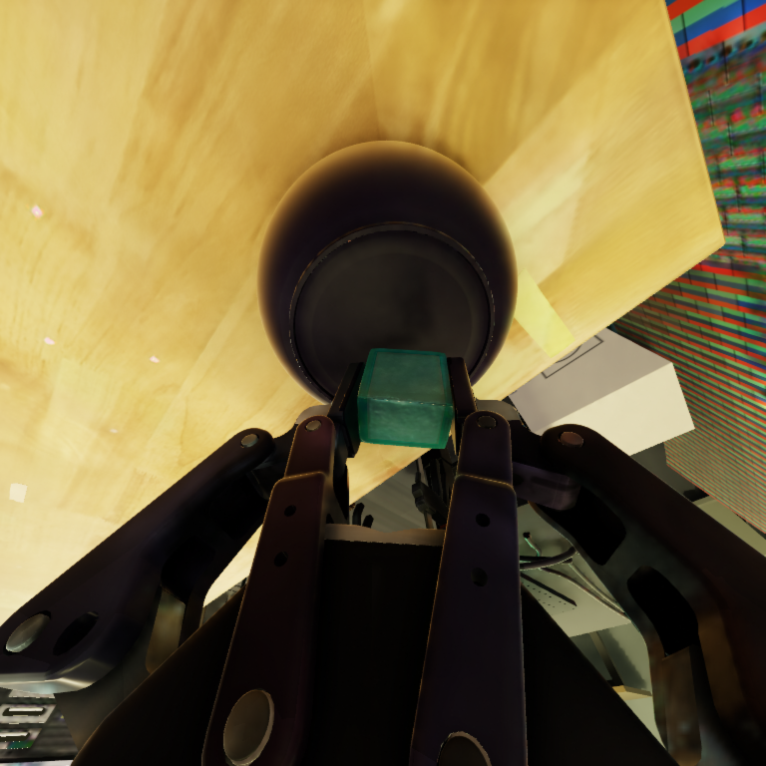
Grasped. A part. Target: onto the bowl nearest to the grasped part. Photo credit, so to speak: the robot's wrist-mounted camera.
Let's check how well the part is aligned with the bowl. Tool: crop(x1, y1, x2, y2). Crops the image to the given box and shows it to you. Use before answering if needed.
crop(190, 130, 610, 550)
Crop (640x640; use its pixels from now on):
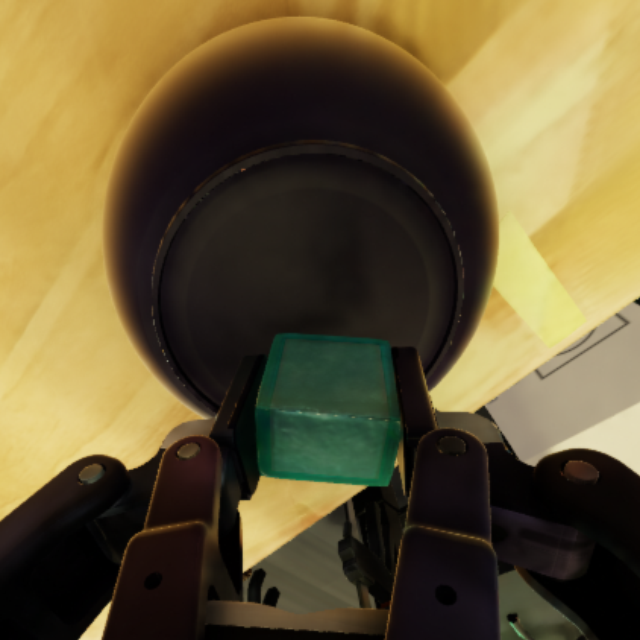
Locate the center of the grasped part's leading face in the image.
(330, 370)
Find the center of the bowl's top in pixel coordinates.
(308, 320)
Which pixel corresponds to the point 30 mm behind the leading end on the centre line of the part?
(326, 438)
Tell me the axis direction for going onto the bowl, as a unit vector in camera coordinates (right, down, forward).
[-0.05, -0.57, 0.82]
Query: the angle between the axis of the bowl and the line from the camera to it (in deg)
26 deg
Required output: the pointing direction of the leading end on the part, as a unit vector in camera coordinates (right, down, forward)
[0.10, -0.58, 0.80]
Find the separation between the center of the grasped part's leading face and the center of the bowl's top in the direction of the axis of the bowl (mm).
22.1 mm
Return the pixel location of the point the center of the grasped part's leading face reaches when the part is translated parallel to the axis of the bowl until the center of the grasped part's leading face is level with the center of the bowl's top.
(322, 336)
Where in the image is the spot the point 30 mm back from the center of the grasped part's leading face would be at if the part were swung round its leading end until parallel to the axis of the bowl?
(344, 436)
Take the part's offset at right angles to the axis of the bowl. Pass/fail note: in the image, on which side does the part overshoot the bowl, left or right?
Right
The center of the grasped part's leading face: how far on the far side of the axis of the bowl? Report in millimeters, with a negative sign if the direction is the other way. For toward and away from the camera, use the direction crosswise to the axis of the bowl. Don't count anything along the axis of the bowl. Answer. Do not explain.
+7.0
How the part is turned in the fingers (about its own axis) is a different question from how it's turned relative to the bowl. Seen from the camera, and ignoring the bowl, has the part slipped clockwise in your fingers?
Yes
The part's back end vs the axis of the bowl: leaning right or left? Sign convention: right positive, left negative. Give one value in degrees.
-9
